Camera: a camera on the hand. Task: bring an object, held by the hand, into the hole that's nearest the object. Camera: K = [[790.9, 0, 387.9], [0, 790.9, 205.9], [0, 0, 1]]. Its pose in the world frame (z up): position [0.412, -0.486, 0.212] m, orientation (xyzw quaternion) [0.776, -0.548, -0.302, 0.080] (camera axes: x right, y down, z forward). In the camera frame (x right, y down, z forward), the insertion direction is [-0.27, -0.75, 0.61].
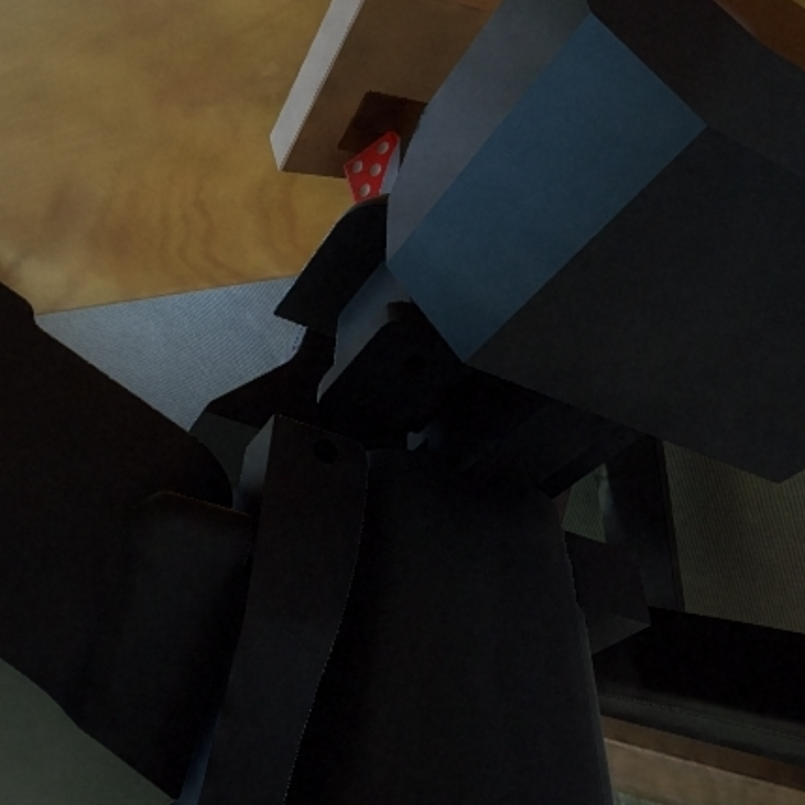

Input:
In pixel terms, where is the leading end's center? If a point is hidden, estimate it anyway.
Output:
(383, 161)

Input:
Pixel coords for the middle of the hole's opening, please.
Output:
(383, 126)

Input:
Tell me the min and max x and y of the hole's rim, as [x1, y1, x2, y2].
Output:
[334, 90, 433, 159]

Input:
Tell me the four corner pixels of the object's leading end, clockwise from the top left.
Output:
(340, 166), (390, 128), (426, 156), (377, 191)

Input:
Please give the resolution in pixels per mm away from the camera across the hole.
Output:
2.9

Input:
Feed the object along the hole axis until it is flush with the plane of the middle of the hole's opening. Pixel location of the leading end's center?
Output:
(381, 155)

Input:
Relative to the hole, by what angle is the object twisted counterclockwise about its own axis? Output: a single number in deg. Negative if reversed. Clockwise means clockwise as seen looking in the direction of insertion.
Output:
-26.4

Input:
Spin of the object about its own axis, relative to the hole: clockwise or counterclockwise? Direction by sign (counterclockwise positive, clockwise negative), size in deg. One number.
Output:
-26.4

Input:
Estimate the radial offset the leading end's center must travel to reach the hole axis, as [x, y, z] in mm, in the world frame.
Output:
[9.3, 0.3, 2.9]

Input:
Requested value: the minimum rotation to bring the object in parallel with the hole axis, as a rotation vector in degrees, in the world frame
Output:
[2, -1, 0]

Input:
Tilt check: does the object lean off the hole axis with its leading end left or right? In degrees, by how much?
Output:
1.8° right

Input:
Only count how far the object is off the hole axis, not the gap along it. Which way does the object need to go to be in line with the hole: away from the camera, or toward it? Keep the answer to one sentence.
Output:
It needs to go toward the camera.

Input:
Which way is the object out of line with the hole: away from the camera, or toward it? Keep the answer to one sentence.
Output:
It is out of line away from the camera.

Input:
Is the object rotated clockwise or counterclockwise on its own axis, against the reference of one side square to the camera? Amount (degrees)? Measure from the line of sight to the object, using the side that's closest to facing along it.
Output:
25.7° counterclockwise

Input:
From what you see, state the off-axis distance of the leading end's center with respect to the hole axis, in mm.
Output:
9.7
